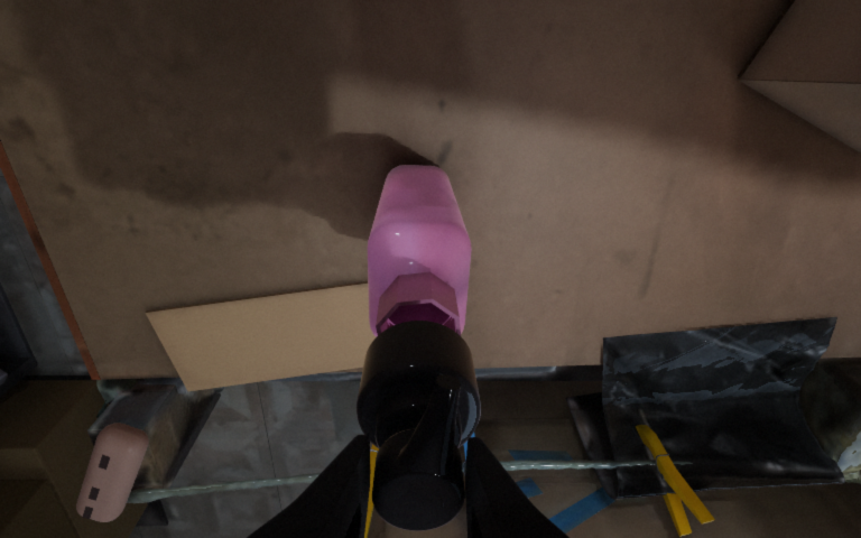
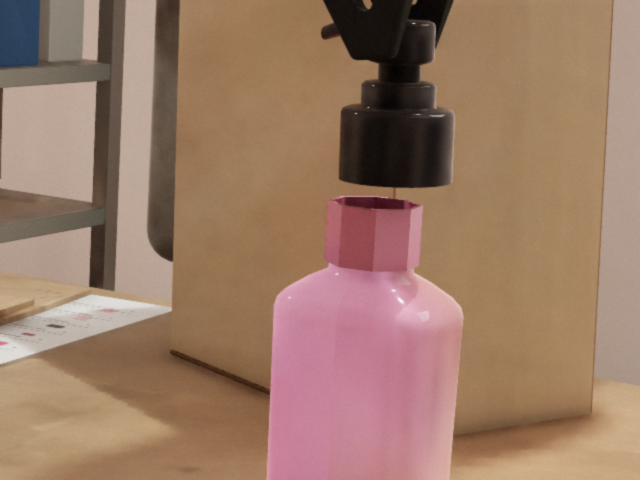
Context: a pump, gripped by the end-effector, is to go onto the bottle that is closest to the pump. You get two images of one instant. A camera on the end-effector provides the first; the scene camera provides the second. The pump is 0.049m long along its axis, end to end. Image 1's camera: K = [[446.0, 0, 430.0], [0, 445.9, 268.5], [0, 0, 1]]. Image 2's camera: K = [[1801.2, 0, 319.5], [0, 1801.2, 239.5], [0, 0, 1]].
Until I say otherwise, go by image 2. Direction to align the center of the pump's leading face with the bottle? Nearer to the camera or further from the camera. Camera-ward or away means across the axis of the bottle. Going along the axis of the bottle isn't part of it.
further
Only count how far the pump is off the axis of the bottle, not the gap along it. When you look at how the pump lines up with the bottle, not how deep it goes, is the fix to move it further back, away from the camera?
Yes
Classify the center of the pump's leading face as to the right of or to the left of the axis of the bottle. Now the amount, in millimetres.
5.7 mm right
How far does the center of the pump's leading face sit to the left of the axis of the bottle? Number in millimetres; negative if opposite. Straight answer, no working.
-5.7
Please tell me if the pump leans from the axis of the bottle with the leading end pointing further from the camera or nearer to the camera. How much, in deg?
0 degrees
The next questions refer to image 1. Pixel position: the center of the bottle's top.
(419, 336)
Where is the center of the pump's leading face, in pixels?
(418, 367)
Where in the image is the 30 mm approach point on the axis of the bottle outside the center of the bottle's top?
(420, 399)
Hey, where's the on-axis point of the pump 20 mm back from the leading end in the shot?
(418, 410)
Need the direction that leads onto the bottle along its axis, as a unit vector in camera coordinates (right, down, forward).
[-0.03, -0.44, 0.90]
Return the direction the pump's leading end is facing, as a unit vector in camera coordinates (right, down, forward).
[-0.02, -0.42, 0.91]
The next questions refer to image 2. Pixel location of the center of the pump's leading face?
(395, 179)
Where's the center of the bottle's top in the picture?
(375, 202)
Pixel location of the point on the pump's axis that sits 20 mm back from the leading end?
(397, 115)
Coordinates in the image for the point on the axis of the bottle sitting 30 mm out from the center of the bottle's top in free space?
(381, 107)
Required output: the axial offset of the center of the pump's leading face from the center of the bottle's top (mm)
8.0
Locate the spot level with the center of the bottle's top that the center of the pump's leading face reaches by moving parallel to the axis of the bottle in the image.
(393, 205)
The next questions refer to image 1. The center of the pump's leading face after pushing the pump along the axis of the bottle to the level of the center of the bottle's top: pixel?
(418, 352)
